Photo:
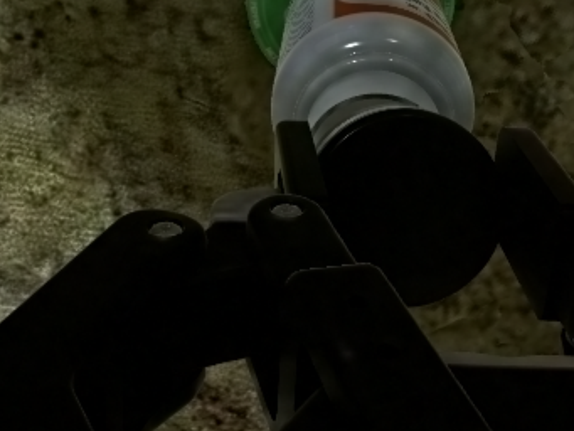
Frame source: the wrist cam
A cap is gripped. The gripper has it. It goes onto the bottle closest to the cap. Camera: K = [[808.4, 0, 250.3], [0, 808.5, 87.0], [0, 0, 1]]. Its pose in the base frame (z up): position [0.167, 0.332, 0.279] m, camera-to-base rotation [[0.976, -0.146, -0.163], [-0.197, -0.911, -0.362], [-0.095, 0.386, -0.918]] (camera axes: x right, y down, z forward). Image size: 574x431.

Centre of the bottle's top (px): (375, 159)
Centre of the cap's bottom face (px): (392, 196)
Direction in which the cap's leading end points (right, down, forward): [0.00, -0.06, 1.00]
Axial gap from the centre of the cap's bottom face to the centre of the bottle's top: 8 mm
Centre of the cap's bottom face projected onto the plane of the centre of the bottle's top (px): (390, 177)
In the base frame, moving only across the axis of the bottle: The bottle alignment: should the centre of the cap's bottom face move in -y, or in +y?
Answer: +y
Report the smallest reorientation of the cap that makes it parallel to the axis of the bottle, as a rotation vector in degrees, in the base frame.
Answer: [18, -9, 0]
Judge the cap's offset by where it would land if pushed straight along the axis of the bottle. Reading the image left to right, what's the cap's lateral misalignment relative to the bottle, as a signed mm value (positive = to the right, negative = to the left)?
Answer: +3 mm
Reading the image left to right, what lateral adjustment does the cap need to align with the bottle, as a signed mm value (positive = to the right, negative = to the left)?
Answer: -3 mm
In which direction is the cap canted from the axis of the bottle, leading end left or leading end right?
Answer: Left
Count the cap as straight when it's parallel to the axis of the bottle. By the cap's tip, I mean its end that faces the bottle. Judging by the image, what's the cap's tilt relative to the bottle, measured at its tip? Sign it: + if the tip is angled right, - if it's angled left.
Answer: -8°
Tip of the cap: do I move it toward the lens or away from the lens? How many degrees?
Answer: Toward the lens, 18°
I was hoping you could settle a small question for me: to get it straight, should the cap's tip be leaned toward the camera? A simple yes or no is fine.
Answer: Yes
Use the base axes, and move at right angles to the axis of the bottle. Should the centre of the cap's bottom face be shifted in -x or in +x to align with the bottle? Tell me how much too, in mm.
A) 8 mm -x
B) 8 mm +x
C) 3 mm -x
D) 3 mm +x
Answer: C
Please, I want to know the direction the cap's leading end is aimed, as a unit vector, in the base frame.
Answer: [-0.16, -0.30, -0.94]
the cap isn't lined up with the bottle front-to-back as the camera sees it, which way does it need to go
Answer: forward, toward the camera
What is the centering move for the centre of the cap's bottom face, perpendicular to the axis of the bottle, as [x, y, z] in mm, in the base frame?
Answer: [-2.6, 5.0, 0.0]
